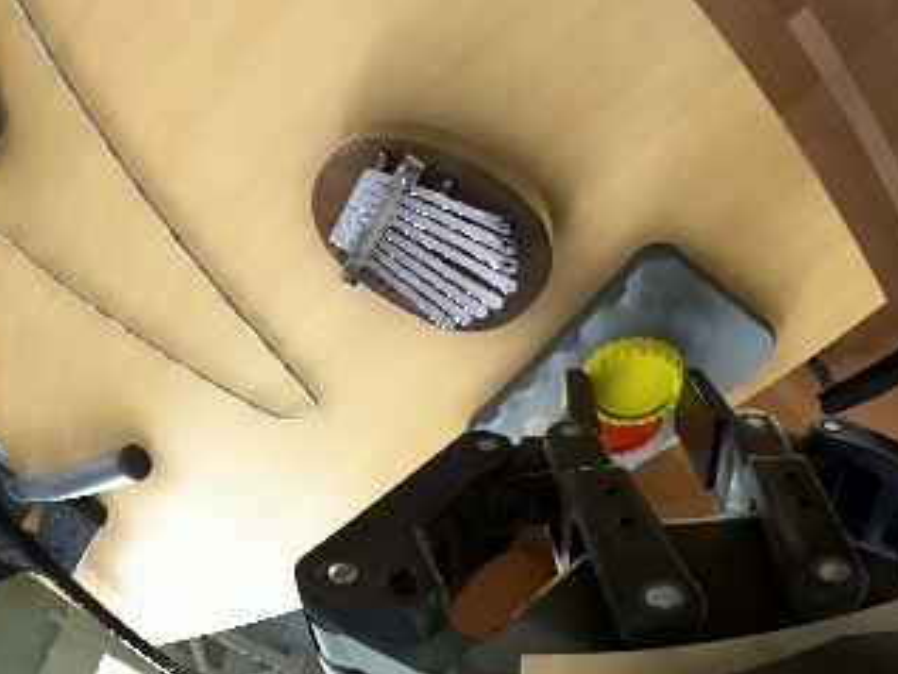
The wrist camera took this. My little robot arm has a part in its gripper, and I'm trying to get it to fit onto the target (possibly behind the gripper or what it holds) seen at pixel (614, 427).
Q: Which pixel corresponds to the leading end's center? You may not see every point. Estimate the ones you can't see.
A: (632, 377)

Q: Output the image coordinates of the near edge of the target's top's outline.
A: (608, 394)

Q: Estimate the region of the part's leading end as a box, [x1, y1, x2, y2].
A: [579, 336, 683, 413]

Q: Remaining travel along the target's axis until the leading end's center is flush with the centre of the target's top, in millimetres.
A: 0.3 mm

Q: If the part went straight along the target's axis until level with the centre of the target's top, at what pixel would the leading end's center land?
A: (632, 376)

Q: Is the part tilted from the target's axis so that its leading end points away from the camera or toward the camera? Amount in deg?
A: 0°

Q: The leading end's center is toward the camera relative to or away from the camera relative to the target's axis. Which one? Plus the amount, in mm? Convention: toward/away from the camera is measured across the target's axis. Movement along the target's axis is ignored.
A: toward, 22.2 mm
